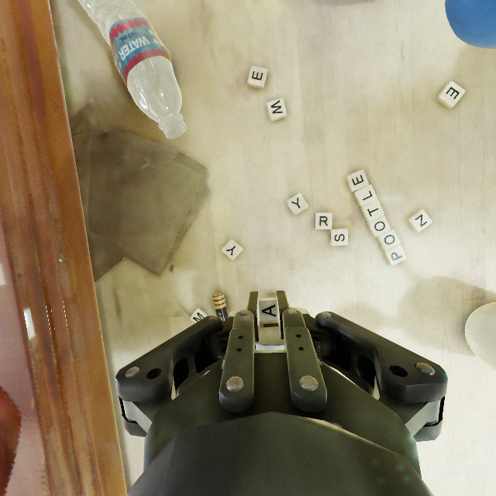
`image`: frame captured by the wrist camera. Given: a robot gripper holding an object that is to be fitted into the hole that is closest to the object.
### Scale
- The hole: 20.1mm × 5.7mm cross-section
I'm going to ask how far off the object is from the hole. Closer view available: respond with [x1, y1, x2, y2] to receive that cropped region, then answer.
[210, 280, 310, 380]
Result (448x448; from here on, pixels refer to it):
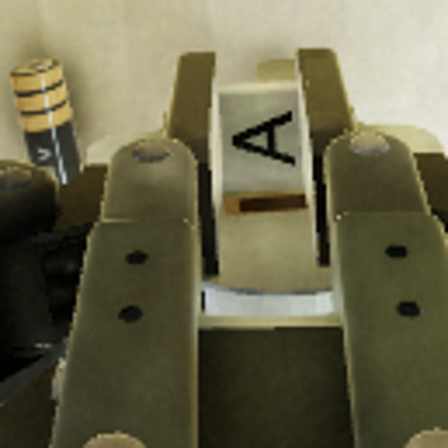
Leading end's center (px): (262, 187)
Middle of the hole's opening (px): (293, 202)
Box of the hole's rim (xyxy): [238, 191, 350, 213]
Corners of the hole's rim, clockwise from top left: (239, 199), (347, 191), (350, 205), (238, 213)
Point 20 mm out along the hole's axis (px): (282, 96)
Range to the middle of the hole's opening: 18.9 cm
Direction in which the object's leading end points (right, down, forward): [0.06, 0.99, 0.10]
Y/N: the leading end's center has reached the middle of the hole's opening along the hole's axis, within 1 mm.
No
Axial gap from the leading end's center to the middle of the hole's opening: 3.4 mm
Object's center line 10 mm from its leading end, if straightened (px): (257, 134)
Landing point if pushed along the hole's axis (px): (264, 204)
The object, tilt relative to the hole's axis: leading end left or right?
Left
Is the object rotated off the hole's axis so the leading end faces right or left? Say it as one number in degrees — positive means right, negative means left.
-3.2
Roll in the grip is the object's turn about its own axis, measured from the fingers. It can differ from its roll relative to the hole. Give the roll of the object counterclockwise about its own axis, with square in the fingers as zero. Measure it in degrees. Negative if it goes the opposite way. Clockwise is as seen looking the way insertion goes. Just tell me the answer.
+0.5
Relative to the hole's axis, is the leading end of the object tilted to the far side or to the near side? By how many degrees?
0.8 degrees to the far side
